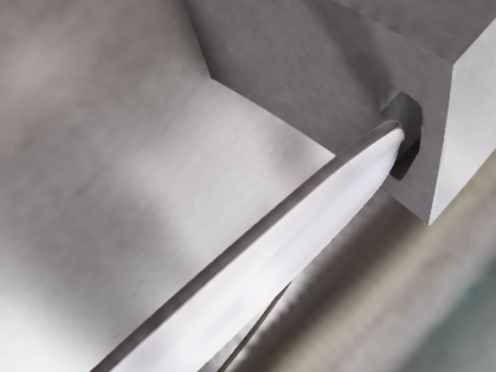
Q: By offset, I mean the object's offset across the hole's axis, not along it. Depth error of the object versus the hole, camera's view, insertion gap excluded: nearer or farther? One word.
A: nearer
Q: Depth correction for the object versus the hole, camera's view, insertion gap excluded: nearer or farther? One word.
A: farther
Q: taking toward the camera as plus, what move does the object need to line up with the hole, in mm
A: -2 mm
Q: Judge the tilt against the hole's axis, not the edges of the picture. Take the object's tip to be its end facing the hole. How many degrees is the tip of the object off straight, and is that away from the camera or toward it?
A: 5°, away from the camera
